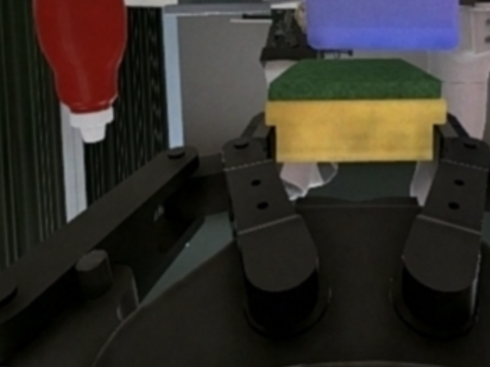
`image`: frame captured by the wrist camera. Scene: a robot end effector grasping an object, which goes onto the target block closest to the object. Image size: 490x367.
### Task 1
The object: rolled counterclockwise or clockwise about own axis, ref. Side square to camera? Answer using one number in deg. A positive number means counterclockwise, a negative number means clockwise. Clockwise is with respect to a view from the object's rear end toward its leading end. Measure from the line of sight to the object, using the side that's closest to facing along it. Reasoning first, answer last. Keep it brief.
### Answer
Across its leading end, its midline runs from (287, 67) to (417, 66)
Square to the camera, that would run from (288, 67) to (417, 66)
So it's rolled about 1° clockwise
So: -1
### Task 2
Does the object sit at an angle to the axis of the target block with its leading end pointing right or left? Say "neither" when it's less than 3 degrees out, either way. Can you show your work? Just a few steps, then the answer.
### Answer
Leading end at (352, 67)
20 mm back along its center line: (352, 105)
If it were straight, that would be at (351, 104)
The difference has a component of 0.9 px right
At about 1.9 px/mm, that's 0.9 / 1.9 = 0.5 mm
Its rear end leans asin(0.5 / 20) = 1° that way, so its leading end points left
So: neither
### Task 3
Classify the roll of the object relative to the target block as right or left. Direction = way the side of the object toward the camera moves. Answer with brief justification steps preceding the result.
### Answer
Across its leading end, its midline runs from (287, 67) to (417, 66)
Matched to the target block, that would run from (287, 68) to (416, 66)
So it's rolled about 2° left
So: left
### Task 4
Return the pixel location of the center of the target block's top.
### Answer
(376, 46)
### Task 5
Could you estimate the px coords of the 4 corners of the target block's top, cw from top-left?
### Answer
(316, 42), (421, 43), (462, 51), (310, 50)
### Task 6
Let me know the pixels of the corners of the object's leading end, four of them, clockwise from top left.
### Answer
(266, 83), (299, 59), (401, 58), (445, 81)
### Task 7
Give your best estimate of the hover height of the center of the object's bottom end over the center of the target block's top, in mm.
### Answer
10.3 mm
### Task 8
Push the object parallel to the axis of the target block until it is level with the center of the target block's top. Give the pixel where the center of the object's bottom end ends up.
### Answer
(352, 47)
